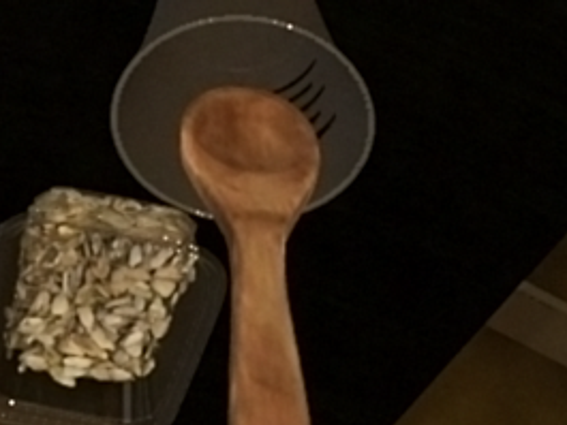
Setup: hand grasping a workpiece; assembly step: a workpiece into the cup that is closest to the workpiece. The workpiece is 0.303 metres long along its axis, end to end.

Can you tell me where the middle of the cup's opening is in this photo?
[243, 126]
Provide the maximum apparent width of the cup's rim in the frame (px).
252 px
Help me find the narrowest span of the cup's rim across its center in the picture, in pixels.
196 px
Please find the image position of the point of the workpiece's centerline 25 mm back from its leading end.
[247, 121]
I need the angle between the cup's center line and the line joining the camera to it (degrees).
30°
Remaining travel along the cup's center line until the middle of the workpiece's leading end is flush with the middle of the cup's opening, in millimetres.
1.7 mm
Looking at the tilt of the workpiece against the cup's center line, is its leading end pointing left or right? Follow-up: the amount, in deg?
left, 1°
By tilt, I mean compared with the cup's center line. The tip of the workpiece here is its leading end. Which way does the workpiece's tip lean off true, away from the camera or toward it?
Away
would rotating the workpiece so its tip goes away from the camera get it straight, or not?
no
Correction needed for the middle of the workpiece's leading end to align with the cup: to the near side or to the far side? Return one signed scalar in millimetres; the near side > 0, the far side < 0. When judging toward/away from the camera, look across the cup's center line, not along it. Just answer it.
-16.1
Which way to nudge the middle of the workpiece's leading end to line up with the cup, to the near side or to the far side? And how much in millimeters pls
far side, 16.1 mm
